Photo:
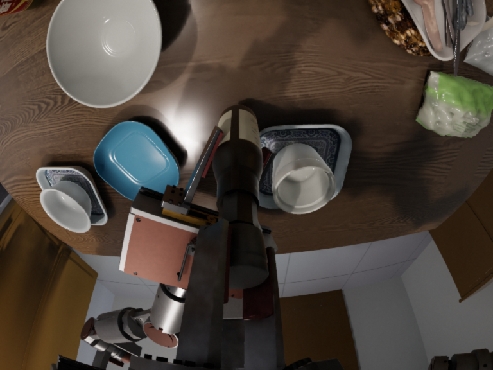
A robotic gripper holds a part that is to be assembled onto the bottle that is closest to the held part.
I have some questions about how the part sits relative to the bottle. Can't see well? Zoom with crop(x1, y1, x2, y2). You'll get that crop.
crop(180, 190, 290, 300)
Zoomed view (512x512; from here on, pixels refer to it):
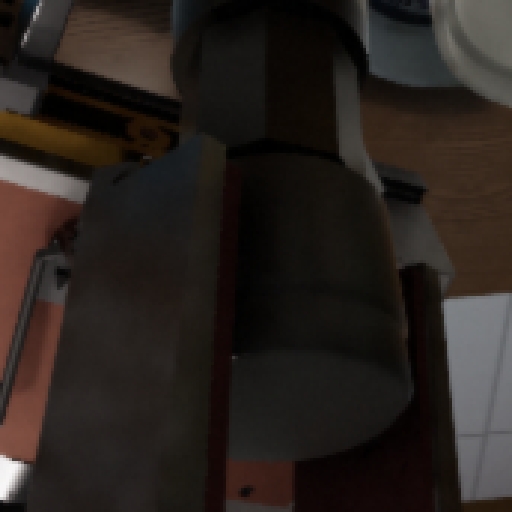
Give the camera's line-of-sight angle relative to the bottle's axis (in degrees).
53 degrees
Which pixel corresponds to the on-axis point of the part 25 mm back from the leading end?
(283, 400)
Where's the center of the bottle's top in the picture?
(271, 199)
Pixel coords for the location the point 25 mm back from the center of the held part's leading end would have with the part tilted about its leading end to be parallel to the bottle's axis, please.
(272, 402)
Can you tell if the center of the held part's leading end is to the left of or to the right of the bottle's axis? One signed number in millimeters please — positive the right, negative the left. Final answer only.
-0.2
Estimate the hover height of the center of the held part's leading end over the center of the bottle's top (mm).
5.3 mm
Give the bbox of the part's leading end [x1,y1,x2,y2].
[151, 153, 388, 295]
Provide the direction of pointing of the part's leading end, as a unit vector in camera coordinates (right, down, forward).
[-0.09, -0.64, 0.76]
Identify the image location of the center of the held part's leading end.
(270, 230)
